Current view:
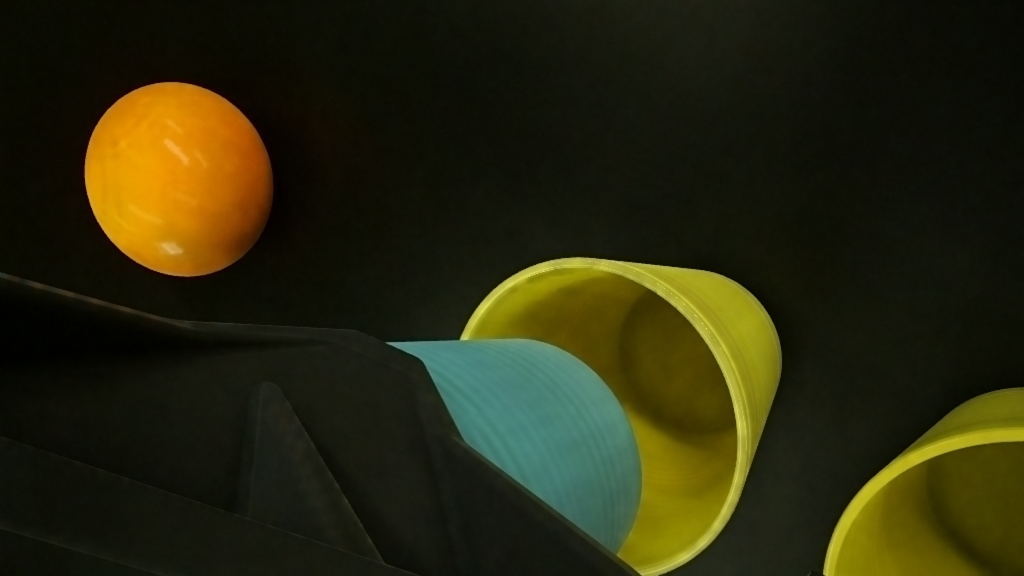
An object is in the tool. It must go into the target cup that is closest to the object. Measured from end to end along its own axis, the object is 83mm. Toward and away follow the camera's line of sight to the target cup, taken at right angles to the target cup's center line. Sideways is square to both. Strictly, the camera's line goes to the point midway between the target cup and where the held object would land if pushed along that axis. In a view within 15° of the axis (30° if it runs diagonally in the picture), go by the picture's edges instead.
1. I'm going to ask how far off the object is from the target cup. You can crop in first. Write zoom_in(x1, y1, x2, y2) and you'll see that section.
zoom_in(240, 66, 750, 576)
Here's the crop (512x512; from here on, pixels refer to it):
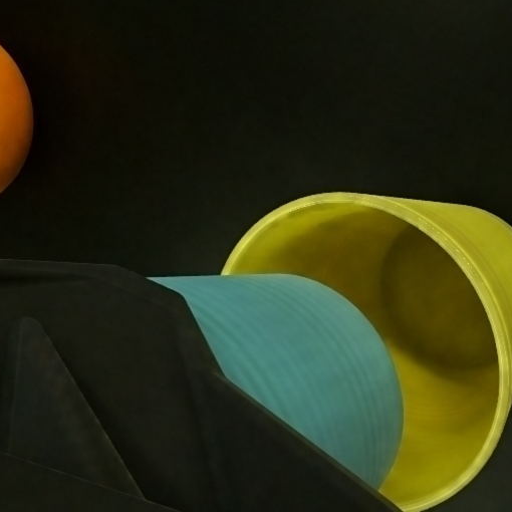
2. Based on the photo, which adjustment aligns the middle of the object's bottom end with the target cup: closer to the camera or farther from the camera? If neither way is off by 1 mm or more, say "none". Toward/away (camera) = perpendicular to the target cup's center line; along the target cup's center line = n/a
closer
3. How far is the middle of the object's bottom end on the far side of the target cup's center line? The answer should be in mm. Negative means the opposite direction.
7.7
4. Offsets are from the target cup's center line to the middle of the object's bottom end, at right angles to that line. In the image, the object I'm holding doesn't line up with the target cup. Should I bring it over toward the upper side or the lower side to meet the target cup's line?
upper
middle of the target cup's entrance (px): x=344, y=357
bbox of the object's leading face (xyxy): [195, 273, 405, 511]
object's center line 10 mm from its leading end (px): x=269, y=406
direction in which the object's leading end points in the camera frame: [0.52, -0.11, 0.85]
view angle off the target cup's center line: 31°
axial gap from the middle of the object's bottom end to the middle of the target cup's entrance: 15.0 mm
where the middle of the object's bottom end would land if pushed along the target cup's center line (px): x=323, y=374
